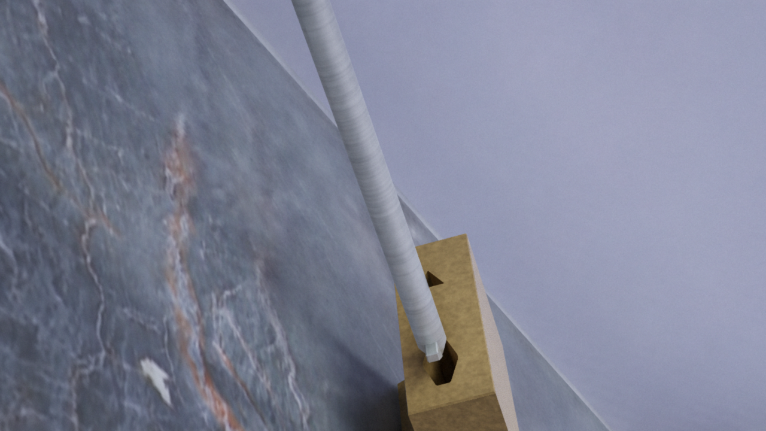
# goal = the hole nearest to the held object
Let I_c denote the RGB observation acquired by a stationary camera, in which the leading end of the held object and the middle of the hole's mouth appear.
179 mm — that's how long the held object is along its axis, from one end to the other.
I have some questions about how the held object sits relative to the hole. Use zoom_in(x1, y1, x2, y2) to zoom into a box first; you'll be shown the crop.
zoom_in(310, 190, 540, 420)
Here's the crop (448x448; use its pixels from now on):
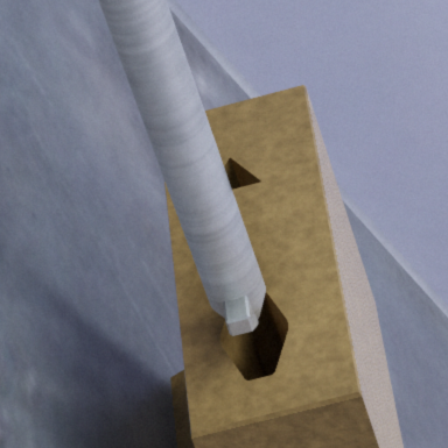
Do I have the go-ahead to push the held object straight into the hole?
Yes. It's lined up and straight, so slide it straight in.
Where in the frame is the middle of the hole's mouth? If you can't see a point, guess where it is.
(254, 332)
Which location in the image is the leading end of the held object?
(245, 318)
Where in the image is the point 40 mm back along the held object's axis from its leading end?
(156, 66)
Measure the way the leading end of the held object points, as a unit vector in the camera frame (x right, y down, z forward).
[0.27, 0.76, 0.58]
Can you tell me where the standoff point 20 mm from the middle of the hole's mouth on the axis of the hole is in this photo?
(211, 214)
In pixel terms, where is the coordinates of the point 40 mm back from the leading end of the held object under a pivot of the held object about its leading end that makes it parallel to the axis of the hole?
(155, 69)
